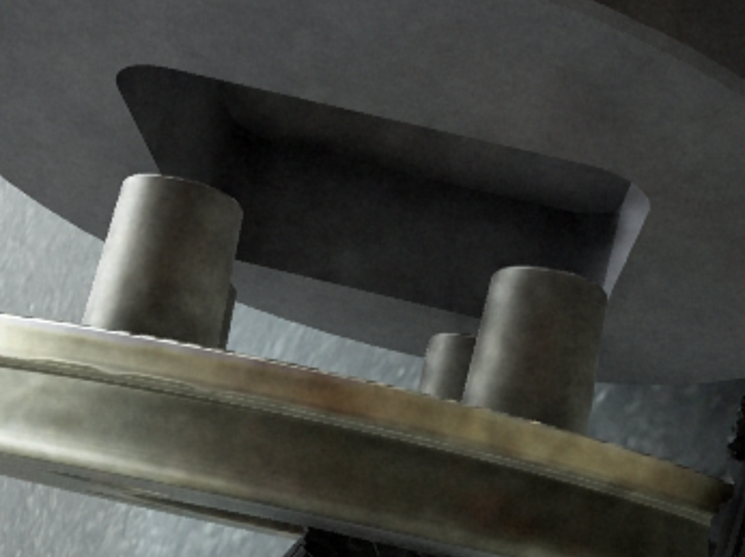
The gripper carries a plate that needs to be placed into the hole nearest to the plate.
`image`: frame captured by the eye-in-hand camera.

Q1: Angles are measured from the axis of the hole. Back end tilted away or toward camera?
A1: away
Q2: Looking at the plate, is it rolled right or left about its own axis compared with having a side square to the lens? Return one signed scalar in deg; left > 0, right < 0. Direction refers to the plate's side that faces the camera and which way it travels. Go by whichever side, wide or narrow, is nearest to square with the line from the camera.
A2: -3
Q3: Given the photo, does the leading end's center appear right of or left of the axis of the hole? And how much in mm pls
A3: 2.1 mm left
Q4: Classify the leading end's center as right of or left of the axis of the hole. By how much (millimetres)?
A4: 2.1 mm left
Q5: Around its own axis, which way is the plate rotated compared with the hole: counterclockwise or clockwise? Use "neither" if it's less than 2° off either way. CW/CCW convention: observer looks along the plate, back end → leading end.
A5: Clockwise
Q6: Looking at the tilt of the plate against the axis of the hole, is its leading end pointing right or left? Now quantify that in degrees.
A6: 3° left
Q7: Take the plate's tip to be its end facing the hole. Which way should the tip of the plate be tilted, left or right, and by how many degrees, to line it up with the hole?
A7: Right, 3 degrees
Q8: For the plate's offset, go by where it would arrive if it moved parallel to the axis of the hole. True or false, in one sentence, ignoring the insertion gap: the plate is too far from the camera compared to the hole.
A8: True, it is too far from the camera.
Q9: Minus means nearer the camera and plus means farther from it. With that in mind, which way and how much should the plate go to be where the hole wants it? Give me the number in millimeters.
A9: -5.8 mm
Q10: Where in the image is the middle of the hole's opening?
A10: [385, 223]
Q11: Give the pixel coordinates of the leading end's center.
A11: [350, 280]
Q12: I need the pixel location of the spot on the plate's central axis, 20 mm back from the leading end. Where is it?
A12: [314, 445]
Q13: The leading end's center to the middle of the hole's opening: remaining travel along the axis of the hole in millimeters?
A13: 5.8 mm
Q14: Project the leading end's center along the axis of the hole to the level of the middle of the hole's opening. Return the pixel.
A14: [363, 235]
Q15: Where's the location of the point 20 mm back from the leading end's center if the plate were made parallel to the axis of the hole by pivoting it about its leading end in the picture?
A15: [305, 441]
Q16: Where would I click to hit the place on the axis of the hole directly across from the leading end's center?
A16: [372, 270]
